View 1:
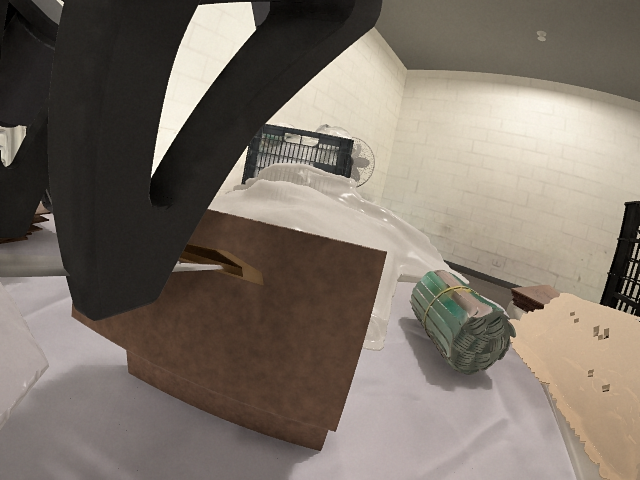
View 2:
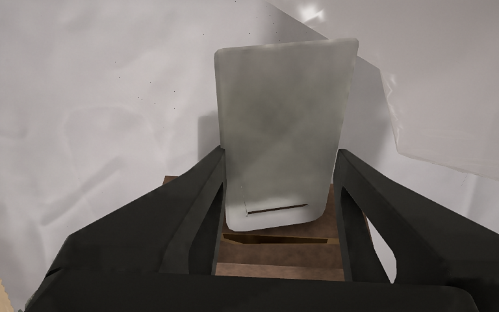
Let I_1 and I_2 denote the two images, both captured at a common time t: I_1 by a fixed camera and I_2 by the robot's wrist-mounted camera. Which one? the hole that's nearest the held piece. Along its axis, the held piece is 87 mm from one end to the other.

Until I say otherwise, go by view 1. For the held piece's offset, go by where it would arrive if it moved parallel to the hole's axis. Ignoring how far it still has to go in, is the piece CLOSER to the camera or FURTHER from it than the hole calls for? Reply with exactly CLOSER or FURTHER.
FURTHER
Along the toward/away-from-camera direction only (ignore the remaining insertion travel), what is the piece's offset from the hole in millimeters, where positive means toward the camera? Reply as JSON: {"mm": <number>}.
{"mm": -1}
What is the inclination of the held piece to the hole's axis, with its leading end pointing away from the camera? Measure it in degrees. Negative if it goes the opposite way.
1
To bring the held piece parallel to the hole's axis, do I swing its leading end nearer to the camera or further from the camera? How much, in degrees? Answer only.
nearer, 1°
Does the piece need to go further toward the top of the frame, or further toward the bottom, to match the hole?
Further toward the top
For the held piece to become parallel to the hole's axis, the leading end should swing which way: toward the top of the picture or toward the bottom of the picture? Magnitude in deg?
0°
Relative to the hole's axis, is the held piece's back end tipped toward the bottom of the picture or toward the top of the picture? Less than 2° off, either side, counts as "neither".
neither
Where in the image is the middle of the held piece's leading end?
(162, 262)
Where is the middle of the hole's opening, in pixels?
(172, 246)
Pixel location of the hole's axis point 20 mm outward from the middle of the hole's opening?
(125, 242)
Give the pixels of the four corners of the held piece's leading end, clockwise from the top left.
(117, 258), (218, 264), (218, 267), (117, 260)
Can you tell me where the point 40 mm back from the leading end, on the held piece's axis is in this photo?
(41, 261)
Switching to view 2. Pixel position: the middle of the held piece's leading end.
(275, 227)
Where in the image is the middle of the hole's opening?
(275, 240)
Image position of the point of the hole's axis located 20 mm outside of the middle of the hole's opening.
(278, 211)
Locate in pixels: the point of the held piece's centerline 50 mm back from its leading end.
(282, 141)
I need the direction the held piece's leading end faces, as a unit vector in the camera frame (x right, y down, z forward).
[0.00, 0.74, 0.67]
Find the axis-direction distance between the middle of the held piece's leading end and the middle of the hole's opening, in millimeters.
3 mm
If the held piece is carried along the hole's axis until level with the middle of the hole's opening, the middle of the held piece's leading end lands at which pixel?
(275, 231)
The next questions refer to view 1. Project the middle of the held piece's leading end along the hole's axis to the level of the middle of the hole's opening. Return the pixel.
(168, 262)
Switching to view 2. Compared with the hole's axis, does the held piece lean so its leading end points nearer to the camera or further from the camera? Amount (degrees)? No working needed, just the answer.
further, 1°
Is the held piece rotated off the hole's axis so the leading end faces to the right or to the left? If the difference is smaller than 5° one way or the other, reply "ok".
ok
